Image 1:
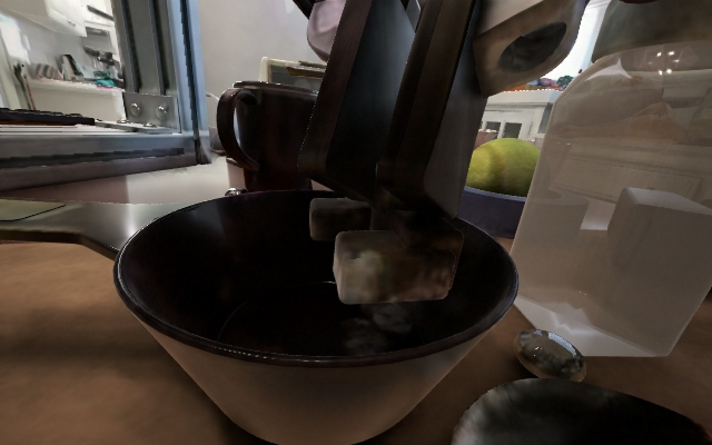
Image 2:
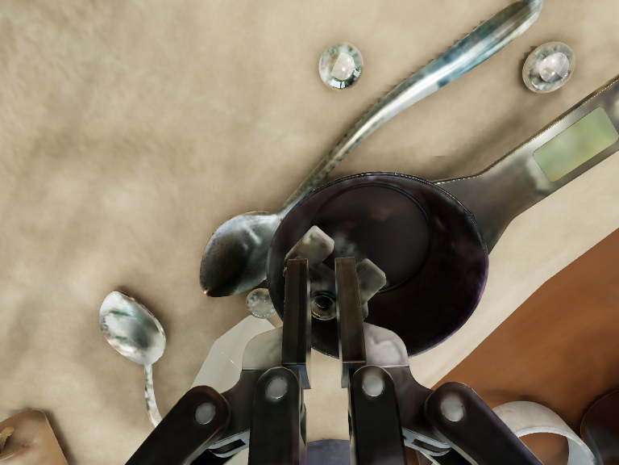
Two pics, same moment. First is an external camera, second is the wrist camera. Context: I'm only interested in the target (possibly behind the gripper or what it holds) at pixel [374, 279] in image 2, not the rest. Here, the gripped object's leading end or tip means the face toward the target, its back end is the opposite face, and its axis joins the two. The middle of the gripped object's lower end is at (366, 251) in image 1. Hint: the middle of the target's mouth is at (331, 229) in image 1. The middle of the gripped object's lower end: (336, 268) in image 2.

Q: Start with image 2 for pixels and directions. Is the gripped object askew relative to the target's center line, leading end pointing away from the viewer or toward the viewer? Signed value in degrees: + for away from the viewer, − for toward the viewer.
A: 0
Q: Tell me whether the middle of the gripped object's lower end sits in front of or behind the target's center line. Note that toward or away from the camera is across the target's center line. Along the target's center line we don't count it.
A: in front
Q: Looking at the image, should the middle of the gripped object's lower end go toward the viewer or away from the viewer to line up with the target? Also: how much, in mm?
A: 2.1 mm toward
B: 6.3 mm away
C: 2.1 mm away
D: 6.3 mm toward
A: B
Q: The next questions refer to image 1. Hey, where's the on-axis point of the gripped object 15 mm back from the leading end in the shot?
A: (373, 186)
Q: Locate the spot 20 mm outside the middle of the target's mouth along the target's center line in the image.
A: (335, 154)
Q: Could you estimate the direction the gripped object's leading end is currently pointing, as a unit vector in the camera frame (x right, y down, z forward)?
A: [-0.10, 0.93, 0.34]
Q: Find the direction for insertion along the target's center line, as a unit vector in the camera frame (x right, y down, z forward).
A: [-0.08, 0.94, 0.34]
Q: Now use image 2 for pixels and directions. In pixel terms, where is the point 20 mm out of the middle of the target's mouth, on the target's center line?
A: (378, 308)
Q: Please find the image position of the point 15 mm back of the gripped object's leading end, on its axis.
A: (335, 287)
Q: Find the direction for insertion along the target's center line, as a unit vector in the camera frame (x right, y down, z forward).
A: [0.10, -0.39, 0.91]
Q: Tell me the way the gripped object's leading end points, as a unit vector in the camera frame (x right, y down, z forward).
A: [0.11, -0.40, 0.91]
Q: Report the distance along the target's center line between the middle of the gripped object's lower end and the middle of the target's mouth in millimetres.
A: 0.6 mm
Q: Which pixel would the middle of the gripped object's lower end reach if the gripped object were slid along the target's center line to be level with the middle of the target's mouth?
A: (336, 267)
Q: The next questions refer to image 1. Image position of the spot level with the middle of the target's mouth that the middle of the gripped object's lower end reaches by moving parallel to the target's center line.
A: (365, 253)
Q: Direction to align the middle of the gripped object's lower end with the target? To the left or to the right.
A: left
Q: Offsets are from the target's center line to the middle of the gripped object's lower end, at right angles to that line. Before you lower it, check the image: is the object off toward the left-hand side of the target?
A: No
